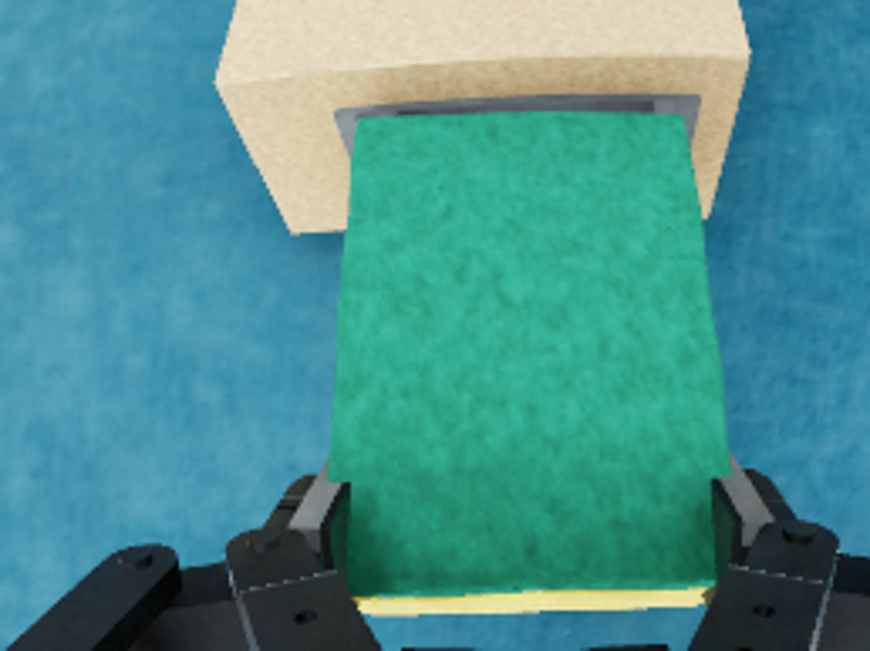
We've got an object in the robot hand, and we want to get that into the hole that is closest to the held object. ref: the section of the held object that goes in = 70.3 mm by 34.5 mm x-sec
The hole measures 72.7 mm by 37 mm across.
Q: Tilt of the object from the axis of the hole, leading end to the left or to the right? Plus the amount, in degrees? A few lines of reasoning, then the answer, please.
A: Leading end at [519, 155]
50 mm back along its center line: [523, 354]
If it were straight, that would be at [521, 355]
The difference has a component of 2.3 px to the right
At about 5.05 px/mm, that's 2.3 / 5.05 = 0.5 mm
Its rear end leans asin(0.5 / 50) = 1° that way, so its leading end points to the left
=> 1 degree left

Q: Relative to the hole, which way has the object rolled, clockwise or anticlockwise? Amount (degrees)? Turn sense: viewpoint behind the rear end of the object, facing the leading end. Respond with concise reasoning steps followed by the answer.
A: Across its leading end, its midline runs from [368, 160] to [671, 157]
Matched to the hole, that would run from [369, 164] to [672, 152]
So it's rolled about 3° clockwise
=> 3 degrees clockwise

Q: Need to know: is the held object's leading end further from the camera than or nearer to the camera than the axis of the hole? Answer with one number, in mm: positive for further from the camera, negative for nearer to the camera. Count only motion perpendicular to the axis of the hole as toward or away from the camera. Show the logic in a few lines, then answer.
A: Leading end at [519, 155], hole at [519, 153]
Gap along the axis ≈ 6.5 mm
Pushed straight in, it lands at [519, 133]
Its miss has a component of 19.4 px nearer to the camera
Scale that way ≈ 2.64 px/mm
Offset = 19.4 / 2.64 = 7.3 mm
=> -7.3
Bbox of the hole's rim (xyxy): [352, 100, 681, 204]
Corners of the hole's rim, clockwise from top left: [352, 112], [681, 100], [664, 195], [382, 204]
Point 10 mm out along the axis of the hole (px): [520, 186]
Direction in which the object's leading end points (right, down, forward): [-0.02, -0.95, 0.31]
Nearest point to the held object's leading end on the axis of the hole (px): [520, 174]
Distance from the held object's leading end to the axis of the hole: 7.4 mm
